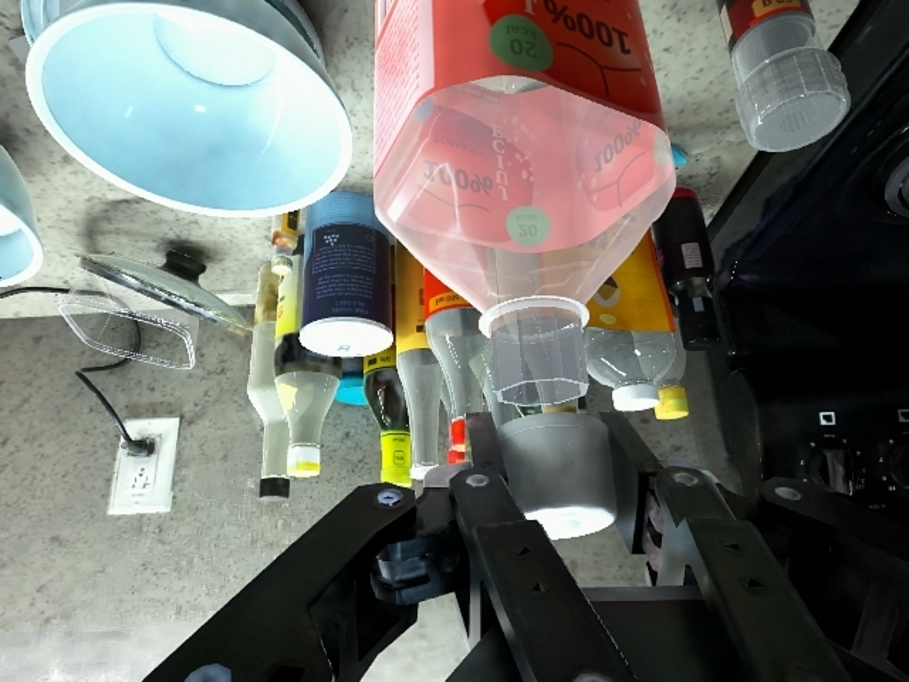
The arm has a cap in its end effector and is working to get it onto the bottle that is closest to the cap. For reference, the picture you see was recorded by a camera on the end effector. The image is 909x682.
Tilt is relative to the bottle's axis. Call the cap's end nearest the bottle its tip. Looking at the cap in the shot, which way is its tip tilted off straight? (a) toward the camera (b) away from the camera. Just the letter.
b
